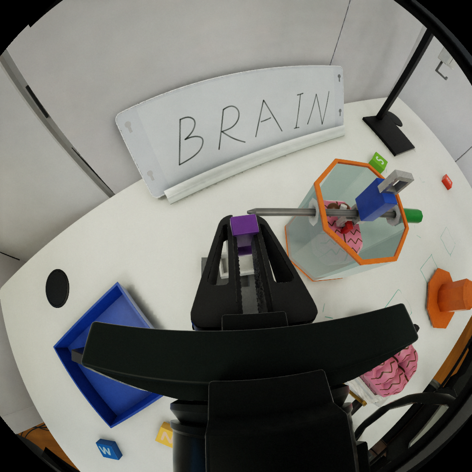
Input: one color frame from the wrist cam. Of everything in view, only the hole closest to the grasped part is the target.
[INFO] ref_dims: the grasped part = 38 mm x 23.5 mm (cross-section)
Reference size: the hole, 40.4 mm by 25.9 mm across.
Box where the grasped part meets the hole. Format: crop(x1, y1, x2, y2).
crop(190, 180, 300, 290)
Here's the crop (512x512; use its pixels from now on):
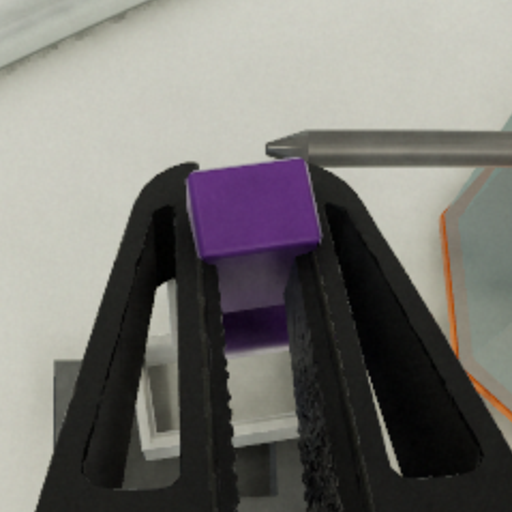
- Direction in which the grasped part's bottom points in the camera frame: [-0.02, 0.34, 0.94]
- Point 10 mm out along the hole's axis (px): (184, 434)
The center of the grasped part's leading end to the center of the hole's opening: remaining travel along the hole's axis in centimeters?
Unclear from nearly end-on: about 0.00 to 1.70 cm. A side view would help.
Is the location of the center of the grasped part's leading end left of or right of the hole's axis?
Right
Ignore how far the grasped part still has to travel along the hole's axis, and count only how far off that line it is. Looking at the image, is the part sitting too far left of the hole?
No
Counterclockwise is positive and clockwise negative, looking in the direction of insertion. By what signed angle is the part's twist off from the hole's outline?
+7°
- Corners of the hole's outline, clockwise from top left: (94, 384), (273, 381), (277, 496), (94, 499)
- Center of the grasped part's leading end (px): (225, 396)
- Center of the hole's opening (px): (184, 440)
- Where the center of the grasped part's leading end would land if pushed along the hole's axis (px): (223, 401)
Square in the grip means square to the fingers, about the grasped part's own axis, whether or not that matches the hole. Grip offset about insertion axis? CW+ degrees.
-7°
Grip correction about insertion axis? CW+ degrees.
+7°
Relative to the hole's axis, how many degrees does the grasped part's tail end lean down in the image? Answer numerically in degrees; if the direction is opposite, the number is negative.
-1
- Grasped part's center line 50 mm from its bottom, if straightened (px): (236, 341)
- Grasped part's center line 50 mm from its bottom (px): (234, 336)
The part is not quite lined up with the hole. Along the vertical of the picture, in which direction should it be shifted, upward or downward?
Downward
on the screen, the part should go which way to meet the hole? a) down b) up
a
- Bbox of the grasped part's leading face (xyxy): [131, 332, 320, 461]
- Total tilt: 1 degree
